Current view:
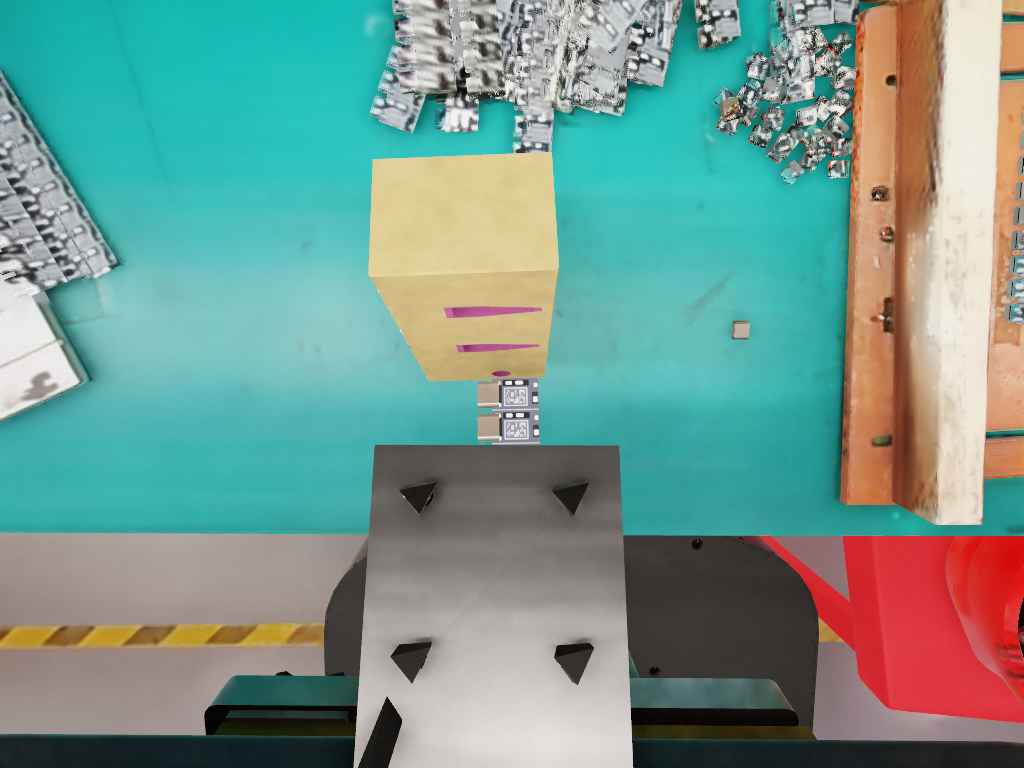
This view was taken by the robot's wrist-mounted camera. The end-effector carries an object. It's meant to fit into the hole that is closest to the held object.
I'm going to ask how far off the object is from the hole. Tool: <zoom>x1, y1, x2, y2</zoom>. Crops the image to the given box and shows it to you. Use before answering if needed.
<zoom>410, 300, 590, 480</zoom>
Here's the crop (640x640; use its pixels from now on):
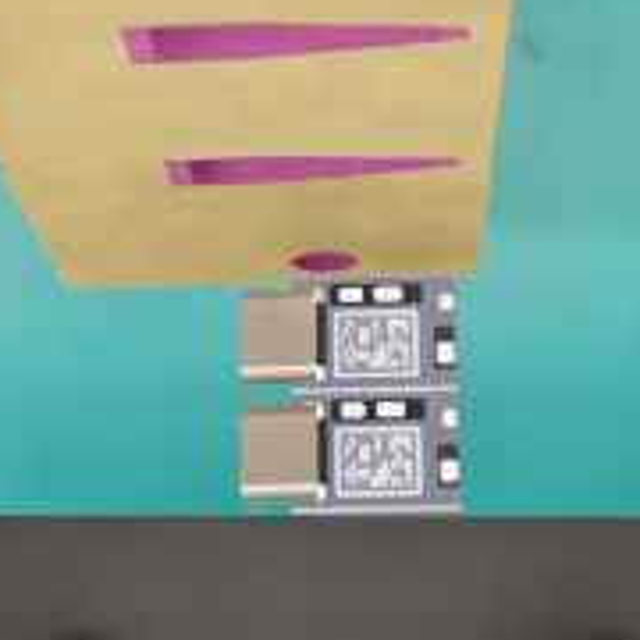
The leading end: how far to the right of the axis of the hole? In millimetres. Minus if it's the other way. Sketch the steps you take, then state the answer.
Leading end at x=347, y=277, hole at x=313, y=168
Gap along the axis ≈ 11.5 mm
Pushed straight in, it lands at x=343, y=160
Its miss has a component of 31.1 px to the right
Scale that way ≈ 10.63 px/mm
Offset = 31.1 / 10.63 = 2.9 mm
So: 2.9
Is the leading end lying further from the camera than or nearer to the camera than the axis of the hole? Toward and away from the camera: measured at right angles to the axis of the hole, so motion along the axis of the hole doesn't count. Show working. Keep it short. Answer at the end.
Leading end at x=347, y=277, hole at x=313, y=168
Gap along the axis ≈ 11.5 mm
Pushed straight in, it lands at x=343, y=160
Its miss has a component of 6.4 px nearer to the camera
Scale that way ≈ 3.62 px/mm
Offset = 6.4 / 3.62 = 1.8 mm
So: nearer
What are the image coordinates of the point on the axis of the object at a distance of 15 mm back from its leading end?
x=352, y=437
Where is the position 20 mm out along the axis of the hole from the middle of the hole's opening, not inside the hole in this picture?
x=319, y=373
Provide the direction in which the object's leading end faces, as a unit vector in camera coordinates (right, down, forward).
[-0.03, -0.96, 0.28]
